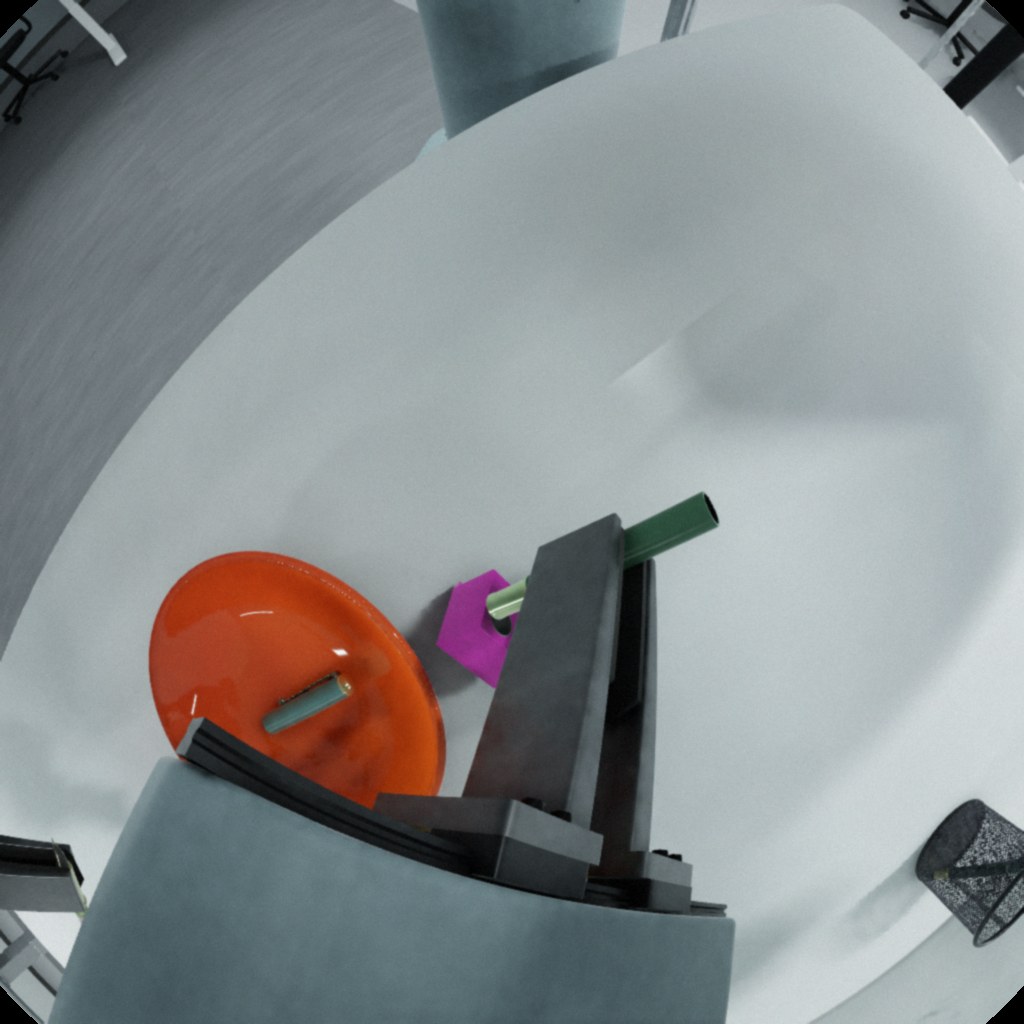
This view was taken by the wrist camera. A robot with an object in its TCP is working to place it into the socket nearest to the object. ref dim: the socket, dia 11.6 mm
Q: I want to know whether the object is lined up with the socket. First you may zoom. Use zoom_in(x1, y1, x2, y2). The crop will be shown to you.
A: zoom_in(420, 540, 540, 660)
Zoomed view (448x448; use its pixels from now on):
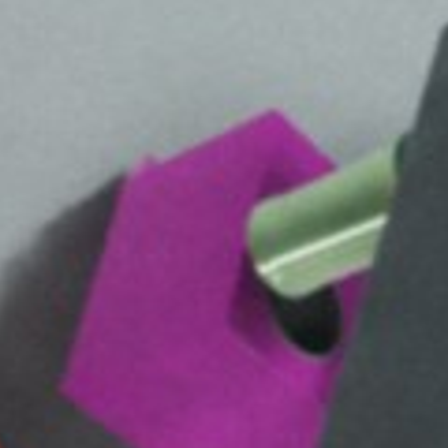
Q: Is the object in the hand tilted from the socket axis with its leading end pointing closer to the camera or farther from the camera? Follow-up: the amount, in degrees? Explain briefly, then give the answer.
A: If it were straight, the object would be seen about 55° from end-on
It's seen about 52° from end-on
Its back end leans 55 - 52 = 3° closer to the camera, so its leading end points farther from the camera
Final answer: 3 deg farther
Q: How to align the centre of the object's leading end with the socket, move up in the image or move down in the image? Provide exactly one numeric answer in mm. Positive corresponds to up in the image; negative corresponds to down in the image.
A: -5.7
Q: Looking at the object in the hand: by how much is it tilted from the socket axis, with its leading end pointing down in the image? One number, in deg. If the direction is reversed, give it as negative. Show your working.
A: Leading end at (278, 250)
10 mm back along its center line: (355, 217)
If it were straight, that would be at (357, 215)
The difference has a component of 1.0 px down in the image
At about 10.62 px/mm, that's 1.0 / 10.62 = 0.1 mm
Its back end leans asin(0.1 / 10) = 1° that way, so its leading end points up in the image
Final answer: -1
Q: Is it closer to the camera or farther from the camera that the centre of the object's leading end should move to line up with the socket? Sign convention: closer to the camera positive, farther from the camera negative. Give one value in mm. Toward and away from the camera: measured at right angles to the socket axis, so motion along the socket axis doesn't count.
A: -8.4
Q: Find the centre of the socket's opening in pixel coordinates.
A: (304, 301)
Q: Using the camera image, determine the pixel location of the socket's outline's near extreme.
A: (273, 315)
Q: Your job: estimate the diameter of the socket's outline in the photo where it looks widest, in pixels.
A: 114
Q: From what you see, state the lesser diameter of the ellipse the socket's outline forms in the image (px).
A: 65
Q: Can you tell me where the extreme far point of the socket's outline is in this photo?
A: (333, 288)
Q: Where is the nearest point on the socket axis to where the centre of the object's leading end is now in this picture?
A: (345, 285)
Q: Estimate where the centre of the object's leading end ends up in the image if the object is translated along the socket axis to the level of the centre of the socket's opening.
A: (237, 268)
